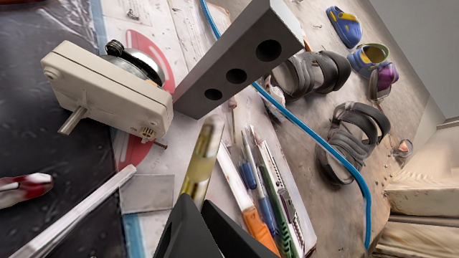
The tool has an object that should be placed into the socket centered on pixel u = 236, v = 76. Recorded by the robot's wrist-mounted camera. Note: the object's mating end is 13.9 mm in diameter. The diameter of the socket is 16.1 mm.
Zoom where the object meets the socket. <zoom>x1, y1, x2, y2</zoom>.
<zoom>160, 40, 330, 210</zoom>
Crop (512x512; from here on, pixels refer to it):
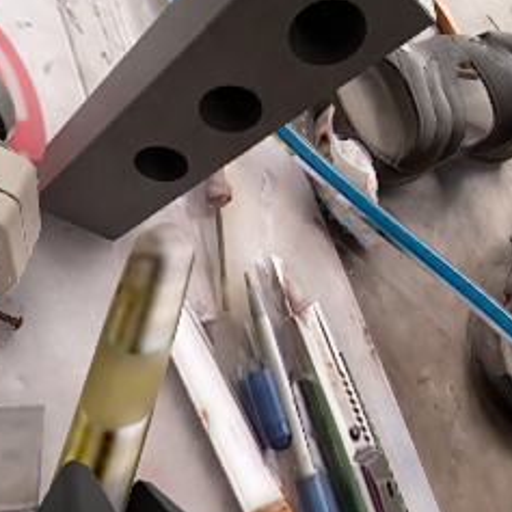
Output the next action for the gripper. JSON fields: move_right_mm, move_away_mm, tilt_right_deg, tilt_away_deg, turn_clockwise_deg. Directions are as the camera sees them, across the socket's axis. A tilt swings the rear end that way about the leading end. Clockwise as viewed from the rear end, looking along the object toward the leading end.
{"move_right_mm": 11.4, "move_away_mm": -2.8, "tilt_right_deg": 9, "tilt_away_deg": -1, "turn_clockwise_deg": 0}
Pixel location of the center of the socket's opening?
x=230, y=110
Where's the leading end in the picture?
x=170, y=229
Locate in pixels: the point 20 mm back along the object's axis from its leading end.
x=146, y=310
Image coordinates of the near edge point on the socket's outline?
x=234, y=85
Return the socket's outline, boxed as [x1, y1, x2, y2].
[198, 85, 262, 132]
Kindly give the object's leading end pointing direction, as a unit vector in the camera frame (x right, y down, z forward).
[0.22, -0.87, 0.44]
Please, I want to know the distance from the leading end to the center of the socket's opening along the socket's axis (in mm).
35
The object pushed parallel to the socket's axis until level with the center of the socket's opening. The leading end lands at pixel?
x=184, y=113
